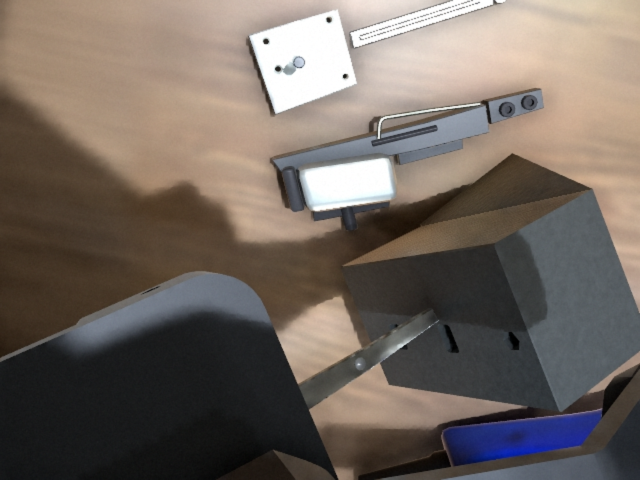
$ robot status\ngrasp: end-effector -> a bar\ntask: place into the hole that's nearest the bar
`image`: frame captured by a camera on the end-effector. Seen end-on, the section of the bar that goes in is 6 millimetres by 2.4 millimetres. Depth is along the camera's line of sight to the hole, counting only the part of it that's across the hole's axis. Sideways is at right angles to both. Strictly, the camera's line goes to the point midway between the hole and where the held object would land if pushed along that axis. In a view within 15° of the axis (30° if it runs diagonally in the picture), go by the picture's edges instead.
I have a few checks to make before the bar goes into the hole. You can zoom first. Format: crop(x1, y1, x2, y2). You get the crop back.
crop(350, 270, 500, 420)
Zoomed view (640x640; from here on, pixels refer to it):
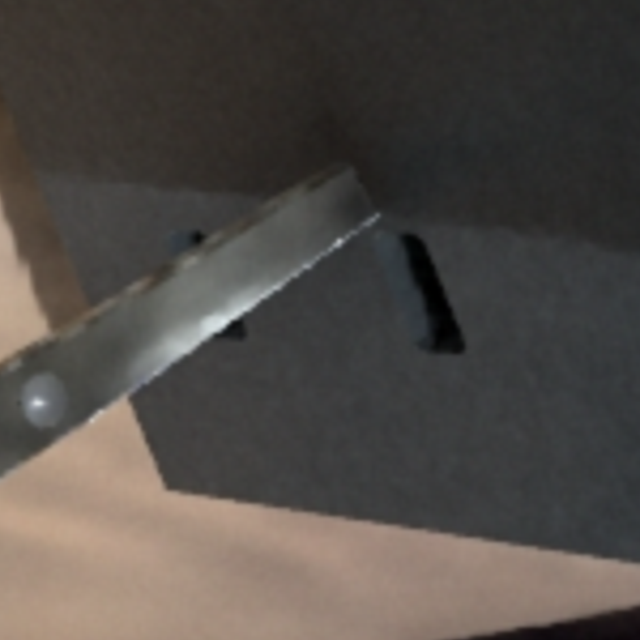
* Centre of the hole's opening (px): (418, 293)
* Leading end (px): (360, 187)
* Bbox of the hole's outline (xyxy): [368, 232, 470, 354]
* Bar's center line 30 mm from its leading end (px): (57, 375)
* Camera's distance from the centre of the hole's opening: 22.0 cm
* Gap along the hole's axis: 1.0 mm
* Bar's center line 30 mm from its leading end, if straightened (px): (51, 369)
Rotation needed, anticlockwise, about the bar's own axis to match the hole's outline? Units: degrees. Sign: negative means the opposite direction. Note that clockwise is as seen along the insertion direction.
2
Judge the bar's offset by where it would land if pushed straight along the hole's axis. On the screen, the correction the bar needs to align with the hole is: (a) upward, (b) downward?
(b) downward
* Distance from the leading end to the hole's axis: 9.3 mm
